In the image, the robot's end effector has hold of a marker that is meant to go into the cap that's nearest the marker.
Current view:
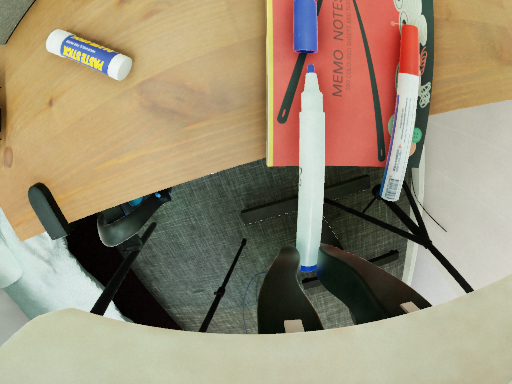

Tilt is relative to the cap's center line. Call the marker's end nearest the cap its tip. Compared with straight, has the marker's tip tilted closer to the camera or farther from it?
Farther from the camera.
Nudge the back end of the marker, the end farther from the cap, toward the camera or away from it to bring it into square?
Away from it
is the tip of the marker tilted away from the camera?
yes
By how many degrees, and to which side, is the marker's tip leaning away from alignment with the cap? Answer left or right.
3 degrees, left
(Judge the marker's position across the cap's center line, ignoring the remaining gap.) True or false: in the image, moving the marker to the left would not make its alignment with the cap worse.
True
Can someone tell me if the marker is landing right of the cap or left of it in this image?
It's landing right of it.
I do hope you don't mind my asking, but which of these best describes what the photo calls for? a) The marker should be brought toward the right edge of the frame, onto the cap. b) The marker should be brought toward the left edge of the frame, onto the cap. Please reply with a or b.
b
